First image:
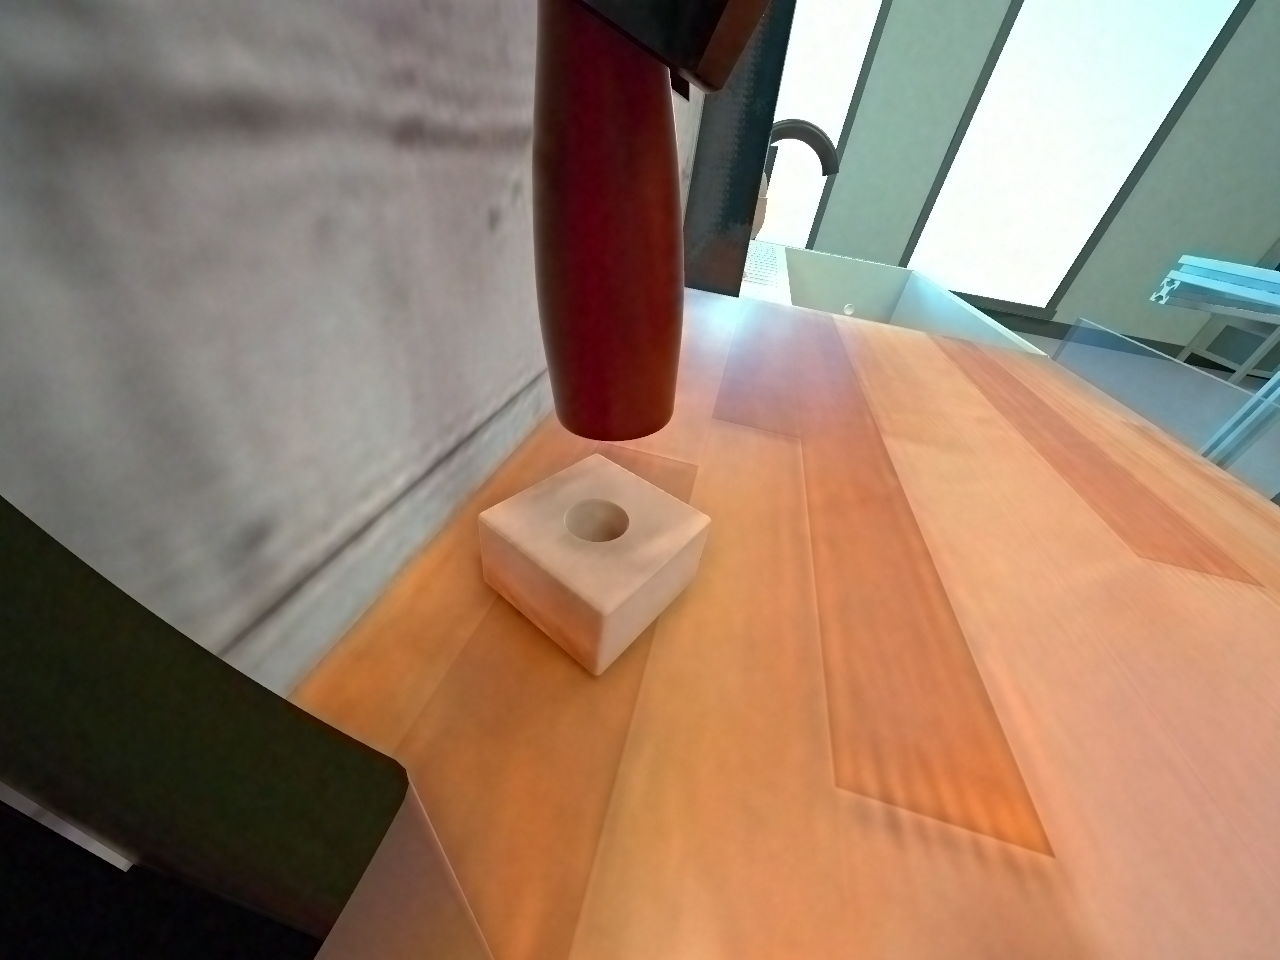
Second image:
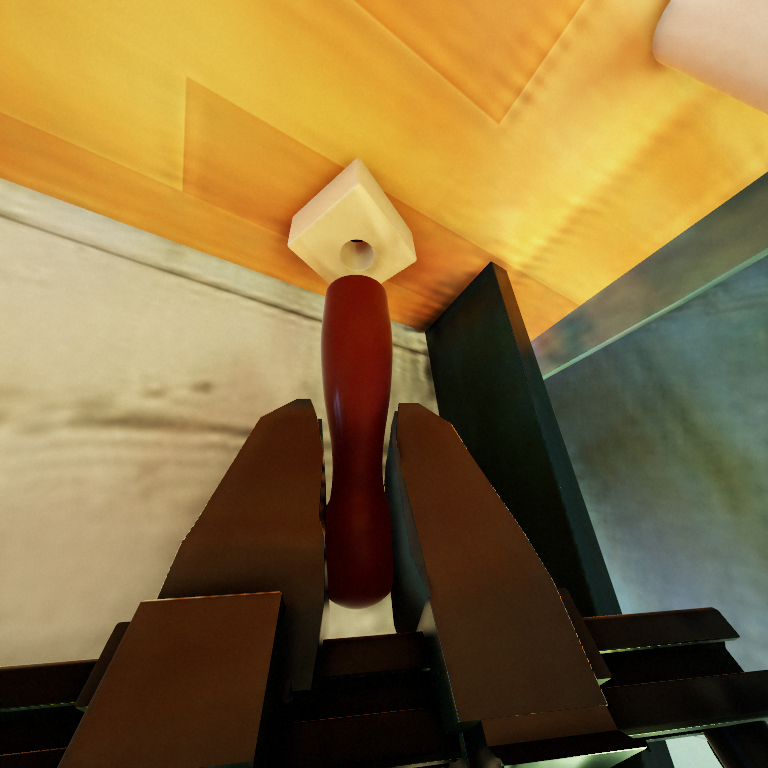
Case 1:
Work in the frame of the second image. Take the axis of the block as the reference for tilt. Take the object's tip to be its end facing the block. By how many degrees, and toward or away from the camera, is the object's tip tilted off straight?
8 degrees, toward the camera.
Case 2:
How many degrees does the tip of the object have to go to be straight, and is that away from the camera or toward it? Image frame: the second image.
8°, away from the camera
